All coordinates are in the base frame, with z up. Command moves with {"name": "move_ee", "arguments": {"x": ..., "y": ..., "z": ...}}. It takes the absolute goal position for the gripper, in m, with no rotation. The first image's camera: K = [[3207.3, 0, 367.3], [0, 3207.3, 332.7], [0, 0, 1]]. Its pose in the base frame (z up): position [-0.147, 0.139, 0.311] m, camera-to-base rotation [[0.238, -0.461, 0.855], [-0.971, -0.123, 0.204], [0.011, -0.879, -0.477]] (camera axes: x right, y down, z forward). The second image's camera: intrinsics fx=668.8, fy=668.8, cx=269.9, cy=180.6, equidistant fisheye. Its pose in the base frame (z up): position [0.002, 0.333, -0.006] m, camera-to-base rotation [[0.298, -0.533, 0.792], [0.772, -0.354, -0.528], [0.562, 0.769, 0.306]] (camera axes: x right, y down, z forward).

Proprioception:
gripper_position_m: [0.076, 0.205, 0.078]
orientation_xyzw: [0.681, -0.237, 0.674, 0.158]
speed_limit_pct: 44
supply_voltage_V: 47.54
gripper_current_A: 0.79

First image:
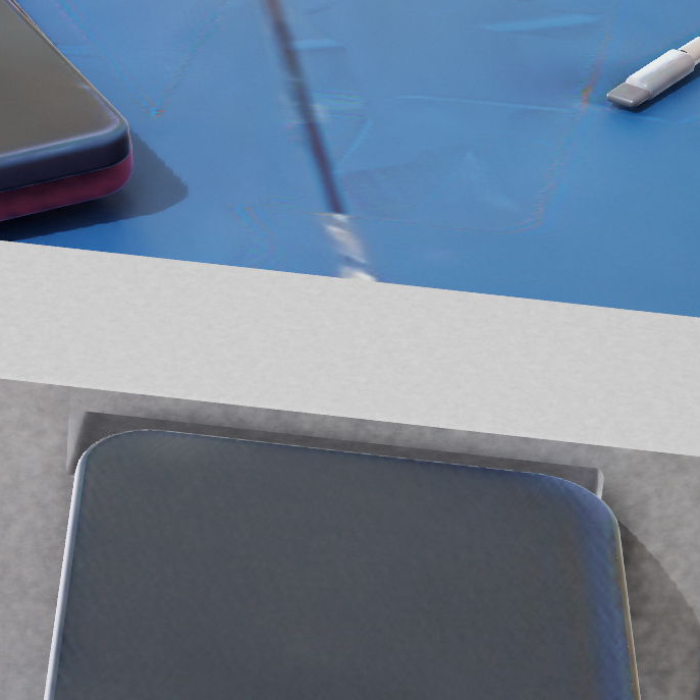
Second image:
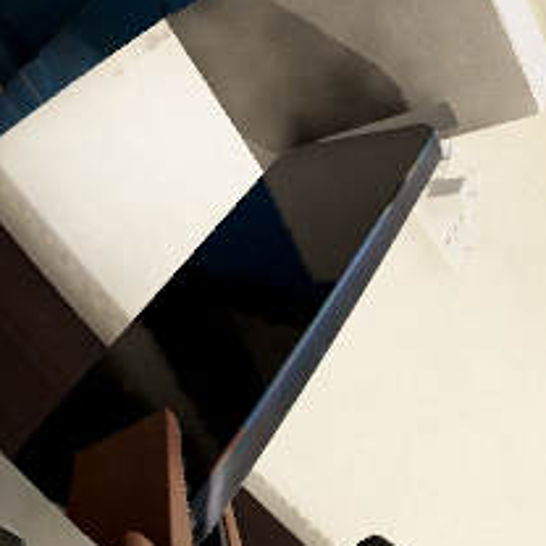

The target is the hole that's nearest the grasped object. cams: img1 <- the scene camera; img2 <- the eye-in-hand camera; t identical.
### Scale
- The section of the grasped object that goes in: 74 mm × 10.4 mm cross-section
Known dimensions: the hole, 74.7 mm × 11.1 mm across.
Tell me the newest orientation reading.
[0.681, -0.237, 0.674, 0.158]
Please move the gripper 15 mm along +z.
{"name": "move_ee", "arguments": {"x": 0.076, "y": 0.205, "z": 0.093}}
